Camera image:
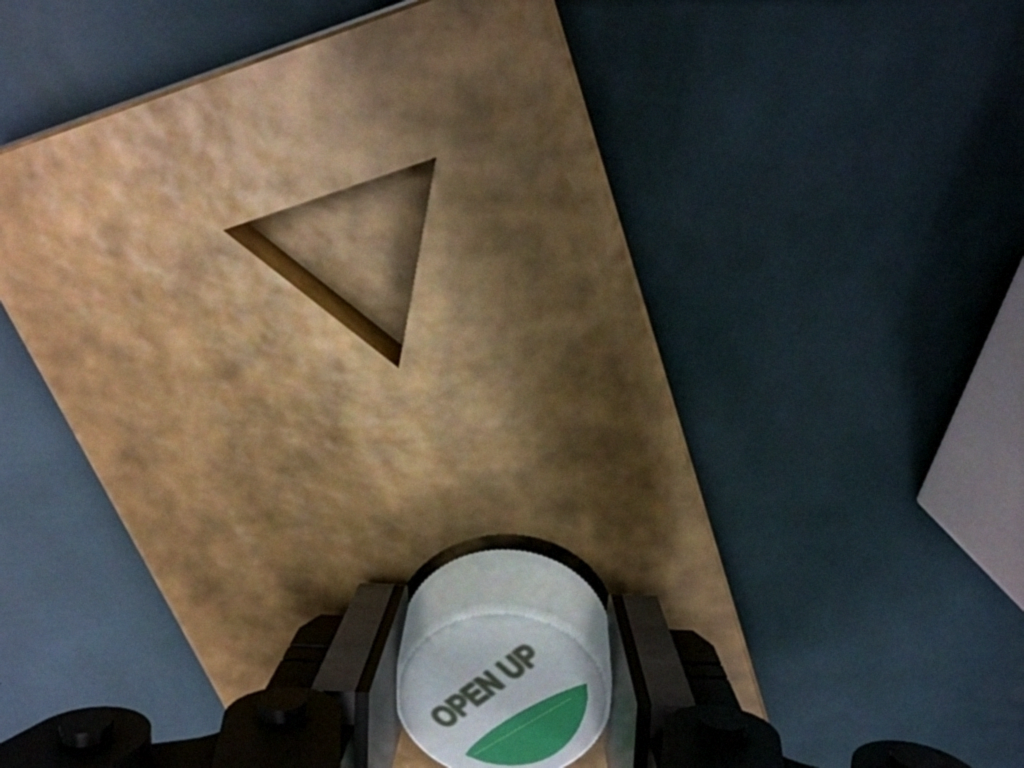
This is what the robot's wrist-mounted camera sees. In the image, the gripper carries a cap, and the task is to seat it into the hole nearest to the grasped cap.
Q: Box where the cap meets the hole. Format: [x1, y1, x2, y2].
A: [220, 308, 680, 768]
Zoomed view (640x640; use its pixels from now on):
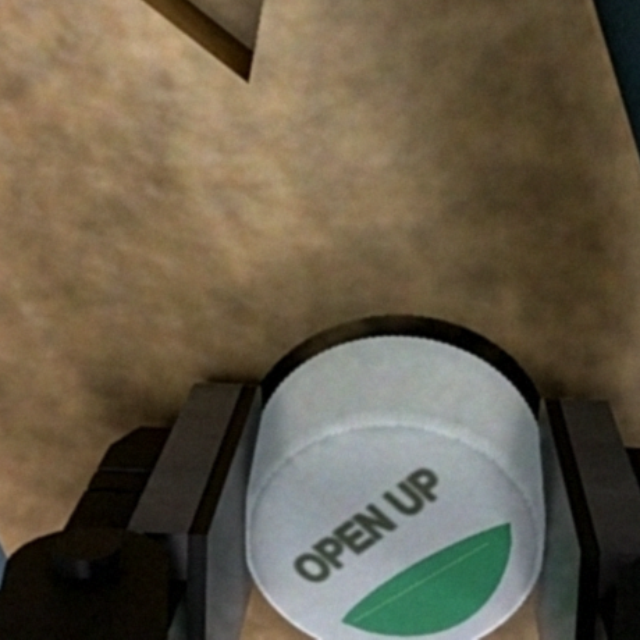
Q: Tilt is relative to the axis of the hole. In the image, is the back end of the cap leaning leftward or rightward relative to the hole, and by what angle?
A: Leftward, 4°
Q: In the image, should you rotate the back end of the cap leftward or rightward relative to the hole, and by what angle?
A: Rightward, 4°
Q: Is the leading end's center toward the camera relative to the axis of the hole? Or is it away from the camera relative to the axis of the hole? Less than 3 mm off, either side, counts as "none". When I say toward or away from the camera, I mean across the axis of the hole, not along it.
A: none
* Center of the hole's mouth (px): (395, 447)
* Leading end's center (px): (398, 457)
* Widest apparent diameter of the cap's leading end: 288 px
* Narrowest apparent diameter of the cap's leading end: 235 px
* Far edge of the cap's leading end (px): (402, 571)
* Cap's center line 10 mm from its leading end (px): (394, 519)
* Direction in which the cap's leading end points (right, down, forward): [0.04, -0.40, 0.92]
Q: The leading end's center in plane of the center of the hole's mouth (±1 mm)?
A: Yes
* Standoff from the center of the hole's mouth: 1.0 mm
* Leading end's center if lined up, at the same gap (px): (396, 453)
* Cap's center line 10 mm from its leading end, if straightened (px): (400, 517)
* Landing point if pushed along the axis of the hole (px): (398, 452)
